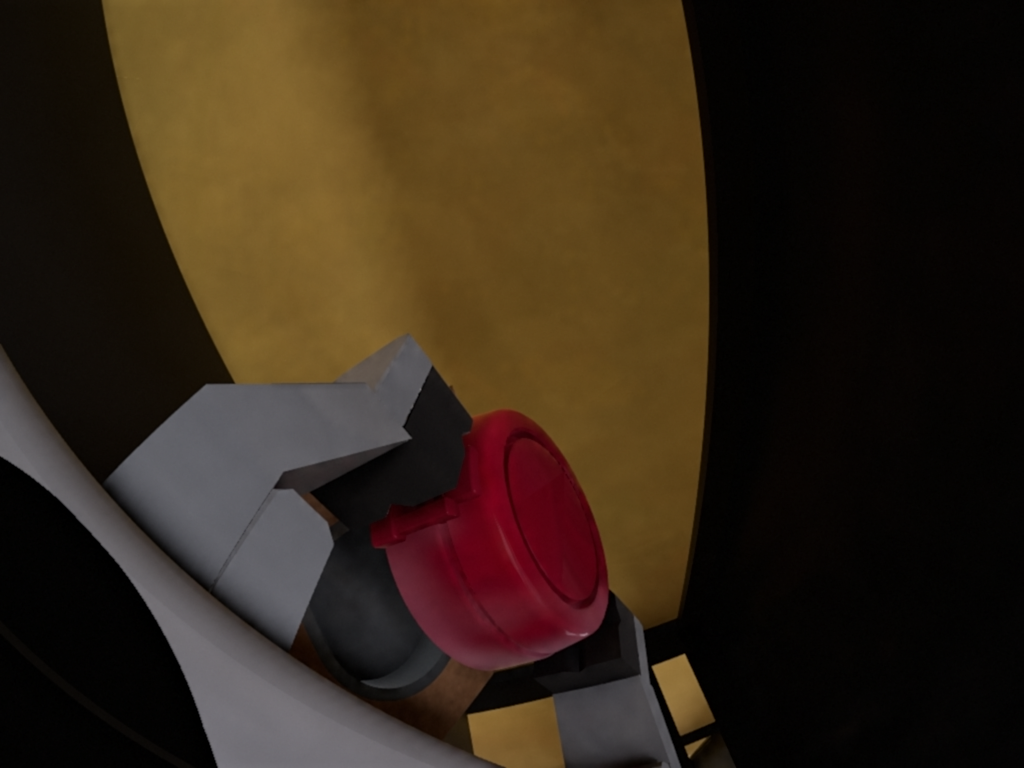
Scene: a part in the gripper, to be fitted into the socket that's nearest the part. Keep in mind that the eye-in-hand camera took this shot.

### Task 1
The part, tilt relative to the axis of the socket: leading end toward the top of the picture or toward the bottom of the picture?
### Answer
down
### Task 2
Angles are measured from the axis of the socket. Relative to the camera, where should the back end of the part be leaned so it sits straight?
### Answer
Toward the camera
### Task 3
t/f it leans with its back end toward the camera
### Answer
false
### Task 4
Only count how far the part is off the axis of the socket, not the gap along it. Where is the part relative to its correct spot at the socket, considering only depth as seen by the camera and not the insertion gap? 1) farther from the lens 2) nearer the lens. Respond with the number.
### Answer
2
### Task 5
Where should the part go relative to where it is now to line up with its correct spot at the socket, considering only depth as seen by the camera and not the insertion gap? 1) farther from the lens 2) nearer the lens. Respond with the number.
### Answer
1
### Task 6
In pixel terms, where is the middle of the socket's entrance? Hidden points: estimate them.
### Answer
(391, 601)
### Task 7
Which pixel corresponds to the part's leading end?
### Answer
(464, 548)
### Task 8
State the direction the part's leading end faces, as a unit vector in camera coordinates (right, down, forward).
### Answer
[-0.84, 0.45, 0.32]
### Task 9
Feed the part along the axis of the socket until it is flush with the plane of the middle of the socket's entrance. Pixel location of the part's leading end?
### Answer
(344, 553)
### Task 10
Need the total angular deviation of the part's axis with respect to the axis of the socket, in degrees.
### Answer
15
